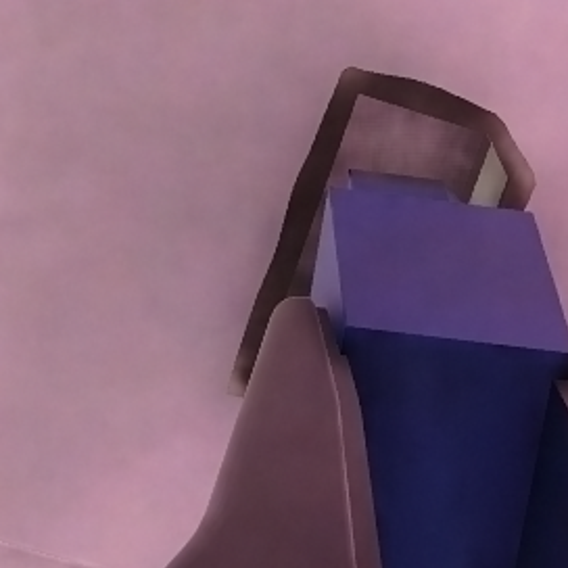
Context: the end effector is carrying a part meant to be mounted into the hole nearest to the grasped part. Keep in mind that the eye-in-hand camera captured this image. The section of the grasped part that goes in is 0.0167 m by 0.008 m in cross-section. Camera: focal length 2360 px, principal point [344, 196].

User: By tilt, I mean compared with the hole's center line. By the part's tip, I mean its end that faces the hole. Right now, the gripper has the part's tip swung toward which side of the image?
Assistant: Right
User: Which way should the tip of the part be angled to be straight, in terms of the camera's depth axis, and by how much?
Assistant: Away from the camera, 6°
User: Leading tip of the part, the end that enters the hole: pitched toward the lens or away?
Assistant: Toward the lens
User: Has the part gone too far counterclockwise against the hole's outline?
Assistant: Yes
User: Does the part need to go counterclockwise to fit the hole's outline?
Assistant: No
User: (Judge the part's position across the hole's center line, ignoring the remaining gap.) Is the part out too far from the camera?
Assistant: Yes
